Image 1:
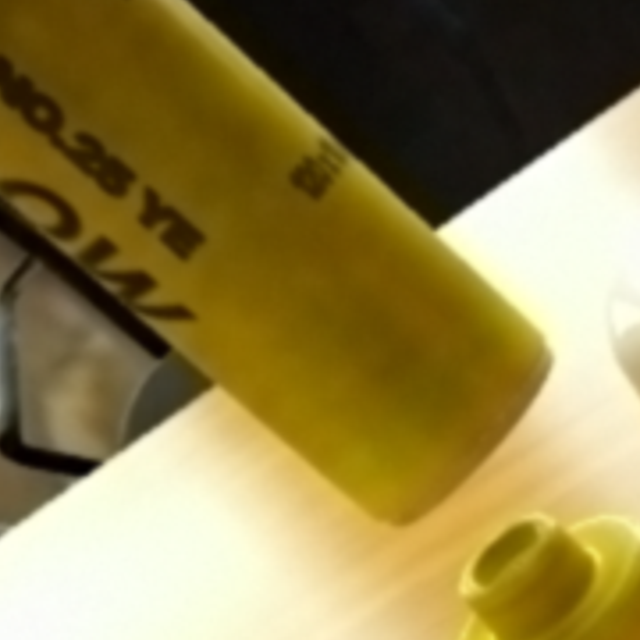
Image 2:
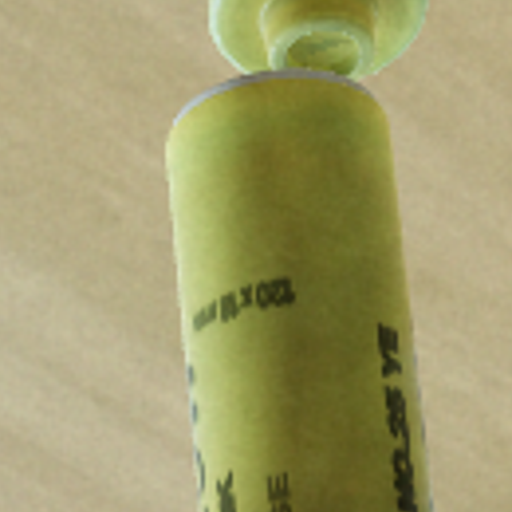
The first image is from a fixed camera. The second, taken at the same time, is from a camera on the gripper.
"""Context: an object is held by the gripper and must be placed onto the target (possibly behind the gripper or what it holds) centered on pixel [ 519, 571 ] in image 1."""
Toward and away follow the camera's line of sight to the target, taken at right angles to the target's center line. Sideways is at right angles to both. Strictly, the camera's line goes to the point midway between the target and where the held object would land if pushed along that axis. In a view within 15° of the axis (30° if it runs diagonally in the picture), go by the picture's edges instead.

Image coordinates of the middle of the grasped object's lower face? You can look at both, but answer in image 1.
(474, 440)
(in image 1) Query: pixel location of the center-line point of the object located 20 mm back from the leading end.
(254, 242)
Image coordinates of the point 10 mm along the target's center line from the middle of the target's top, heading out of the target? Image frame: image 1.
(431, 476)
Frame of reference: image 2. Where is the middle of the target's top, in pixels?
(321, 42)
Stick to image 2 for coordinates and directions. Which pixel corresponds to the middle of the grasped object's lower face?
(275, 124)
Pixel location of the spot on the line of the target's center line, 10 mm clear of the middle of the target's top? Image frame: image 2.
(332, 128)
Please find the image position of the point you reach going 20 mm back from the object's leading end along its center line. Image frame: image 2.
(297, 339)
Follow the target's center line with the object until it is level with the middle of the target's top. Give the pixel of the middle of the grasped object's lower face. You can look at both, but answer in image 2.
(268, 46)
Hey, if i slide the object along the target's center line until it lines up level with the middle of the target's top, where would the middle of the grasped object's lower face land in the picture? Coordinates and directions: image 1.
(552, 527)
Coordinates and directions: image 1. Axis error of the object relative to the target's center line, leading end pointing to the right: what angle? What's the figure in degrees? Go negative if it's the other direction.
+6.0
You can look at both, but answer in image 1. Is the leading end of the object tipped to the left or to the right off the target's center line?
right
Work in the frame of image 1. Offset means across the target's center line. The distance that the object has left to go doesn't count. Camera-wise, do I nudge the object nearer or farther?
nearer
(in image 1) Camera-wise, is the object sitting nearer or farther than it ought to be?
farther
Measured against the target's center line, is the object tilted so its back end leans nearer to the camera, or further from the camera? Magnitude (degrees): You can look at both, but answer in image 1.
9.6° further
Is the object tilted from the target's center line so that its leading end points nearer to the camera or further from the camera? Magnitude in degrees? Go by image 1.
9.6° nearer
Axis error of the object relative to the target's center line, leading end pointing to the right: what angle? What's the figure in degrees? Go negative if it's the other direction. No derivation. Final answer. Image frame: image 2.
0.0
